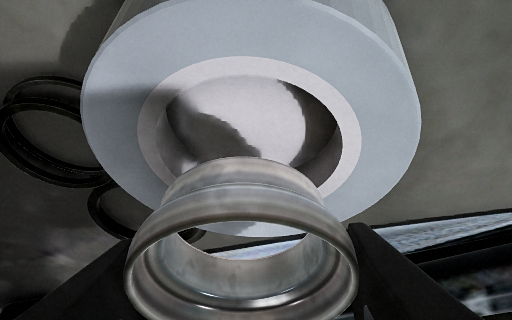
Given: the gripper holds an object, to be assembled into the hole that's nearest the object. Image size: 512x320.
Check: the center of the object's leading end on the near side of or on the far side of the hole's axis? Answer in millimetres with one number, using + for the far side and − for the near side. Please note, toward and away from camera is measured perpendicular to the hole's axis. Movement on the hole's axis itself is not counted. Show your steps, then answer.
Leading end at [242, 215], hole at [248, 150]
Gap along the axis ≈ 13.6 mm
Pushed straight in, it lands at [247, 166]
Its miss has a component of 15.8 px to the far side
Scale that way ≈ 2.98 px/mm
Offset = 15.8 / 2.98 = 5.3 mm
=> 5.3
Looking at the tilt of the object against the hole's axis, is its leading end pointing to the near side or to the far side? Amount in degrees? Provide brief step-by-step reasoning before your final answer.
If it were straight, the object would be seen about 56° from end-on
It's seen about 50° from end-on
Its tail end leans 56 - 50 = 6° to the near side, so its leading end points to the far side
=> far side, 6°
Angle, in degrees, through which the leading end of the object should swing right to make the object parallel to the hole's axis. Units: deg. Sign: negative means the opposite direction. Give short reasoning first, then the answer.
Leading end at [242, 215]
10 mm back along its center line: [242, 256]
If it were straight, that would be at [238, 258]
The difference has a component of 3.5 px right
At about 5.23 px/mm, that's 3.5 / 5.23 = 0.7 mm
Its tail end leans asin(0.7 / 10) = 4° that way, so its leading end points left
=> 4
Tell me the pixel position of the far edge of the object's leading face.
[239, 262]
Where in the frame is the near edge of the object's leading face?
[247, 155]
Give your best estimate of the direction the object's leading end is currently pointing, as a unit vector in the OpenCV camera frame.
[-0.02, -0.67, 0.74]
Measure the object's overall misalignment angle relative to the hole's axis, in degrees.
7°
